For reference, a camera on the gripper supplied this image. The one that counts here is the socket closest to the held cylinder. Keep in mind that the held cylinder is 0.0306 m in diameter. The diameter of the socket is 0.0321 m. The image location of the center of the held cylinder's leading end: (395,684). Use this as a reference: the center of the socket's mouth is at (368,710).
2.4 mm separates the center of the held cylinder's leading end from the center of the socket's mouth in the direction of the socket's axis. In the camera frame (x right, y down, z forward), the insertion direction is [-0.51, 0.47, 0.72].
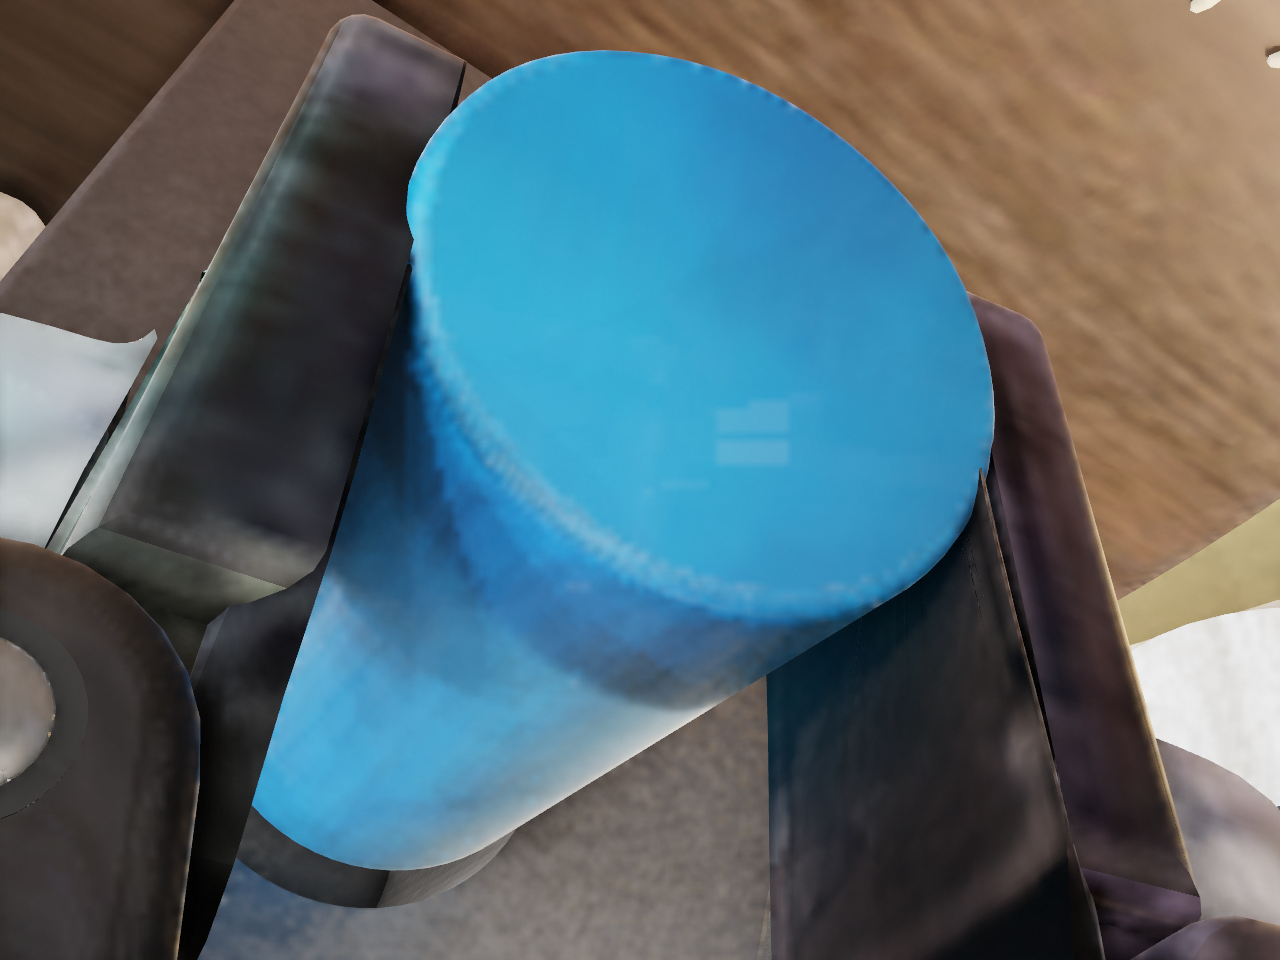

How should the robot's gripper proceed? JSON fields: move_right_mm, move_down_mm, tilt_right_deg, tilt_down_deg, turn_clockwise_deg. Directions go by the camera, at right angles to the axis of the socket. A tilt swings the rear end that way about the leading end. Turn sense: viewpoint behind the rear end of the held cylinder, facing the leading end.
{"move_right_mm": -1.3, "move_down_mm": 1.7, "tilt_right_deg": 6, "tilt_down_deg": -5, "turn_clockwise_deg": 0}
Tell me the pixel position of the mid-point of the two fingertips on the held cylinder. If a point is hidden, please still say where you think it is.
(635,306)
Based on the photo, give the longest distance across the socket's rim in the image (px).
388
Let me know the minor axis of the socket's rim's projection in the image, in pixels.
354
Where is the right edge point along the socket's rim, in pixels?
(542,747)
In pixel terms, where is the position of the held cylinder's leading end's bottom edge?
(370,873)
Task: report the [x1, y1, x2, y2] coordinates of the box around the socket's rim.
[168, 539, 541, 907]
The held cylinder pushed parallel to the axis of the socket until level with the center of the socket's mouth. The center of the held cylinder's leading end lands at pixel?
(385,694)
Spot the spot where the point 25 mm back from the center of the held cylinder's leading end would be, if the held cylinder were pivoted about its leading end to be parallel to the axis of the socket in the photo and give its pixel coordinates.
(530,554)
